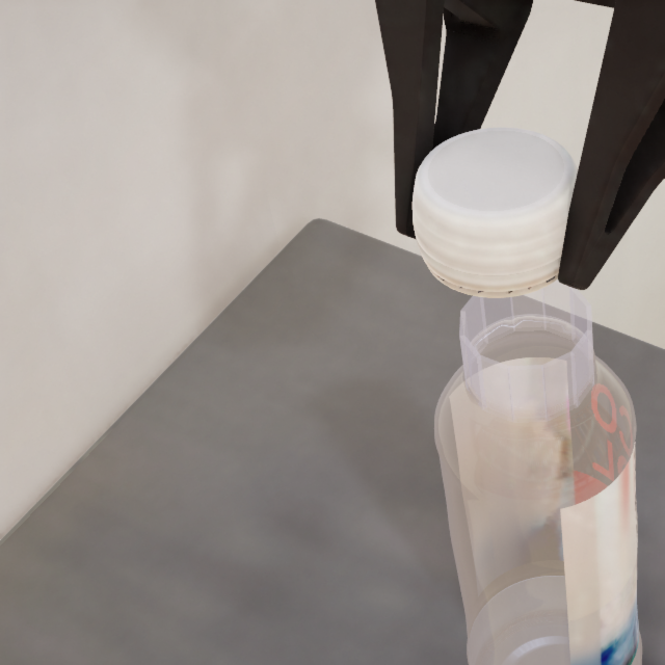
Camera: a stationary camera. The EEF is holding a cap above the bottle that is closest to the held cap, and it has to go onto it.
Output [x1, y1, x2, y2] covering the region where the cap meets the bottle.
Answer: [240, 170, 620, 550]
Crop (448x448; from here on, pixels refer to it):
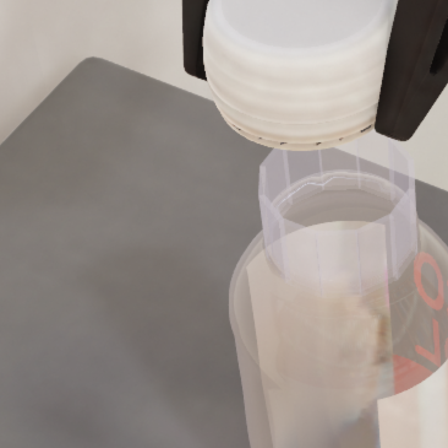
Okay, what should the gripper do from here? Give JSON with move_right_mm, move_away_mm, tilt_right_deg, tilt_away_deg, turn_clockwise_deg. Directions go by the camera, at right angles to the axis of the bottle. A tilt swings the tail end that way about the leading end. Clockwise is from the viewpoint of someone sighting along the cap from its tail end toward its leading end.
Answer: {"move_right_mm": 4.9, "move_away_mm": 4.3, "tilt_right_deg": -2, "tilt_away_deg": -4, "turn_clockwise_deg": 0}
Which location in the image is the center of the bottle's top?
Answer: [336, 177]
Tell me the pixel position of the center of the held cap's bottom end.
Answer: [306, 93]
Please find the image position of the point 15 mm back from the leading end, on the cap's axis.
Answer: [303, 36]
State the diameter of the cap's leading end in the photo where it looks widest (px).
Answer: 180
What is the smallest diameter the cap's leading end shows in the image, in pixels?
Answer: 113
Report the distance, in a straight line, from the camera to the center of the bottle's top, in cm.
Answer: 41.8 cm
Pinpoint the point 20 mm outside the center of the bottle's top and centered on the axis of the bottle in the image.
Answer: [330, 114]
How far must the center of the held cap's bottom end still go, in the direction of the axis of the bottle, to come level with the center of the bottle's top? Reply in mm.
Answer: 31 mm
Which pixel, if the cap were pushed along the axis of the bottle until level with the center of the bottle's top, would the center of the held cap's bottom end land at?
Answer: [315, 192]
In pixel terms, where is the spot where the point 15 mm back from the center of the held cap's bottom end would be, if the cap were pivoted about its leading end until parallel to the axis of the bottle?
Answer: [300, 40]
